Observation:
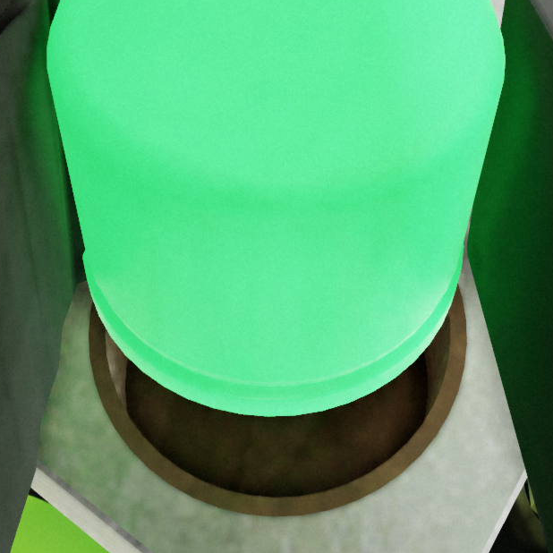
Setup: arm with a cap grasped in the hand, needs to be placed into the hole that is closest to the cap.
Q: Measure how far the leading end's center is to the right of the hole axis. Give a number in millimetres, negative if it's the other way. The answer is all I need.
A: -0.6
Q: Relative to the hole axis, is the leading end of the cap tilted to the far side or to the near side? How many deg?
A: 5.6 degrees to the near side
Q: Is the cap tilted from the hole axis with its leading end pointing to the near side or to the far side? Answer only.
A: Near side
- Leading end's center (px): [273, 240]
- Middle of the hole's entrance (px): [278, 315]
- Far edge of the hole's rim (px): [280, 170]
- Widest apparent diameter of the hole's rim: 346 px
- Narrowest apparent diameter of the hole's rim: 325 px
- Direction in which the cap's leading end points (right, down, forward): [-0.02, 0.66, 0.75]
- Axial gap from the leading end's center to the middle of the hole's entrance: 15.6 mm
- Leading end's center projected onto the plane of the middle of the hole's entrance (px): [272, 317]
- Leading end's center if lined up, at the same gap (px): [280, 238]
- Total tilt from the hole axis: 5.6 degrees
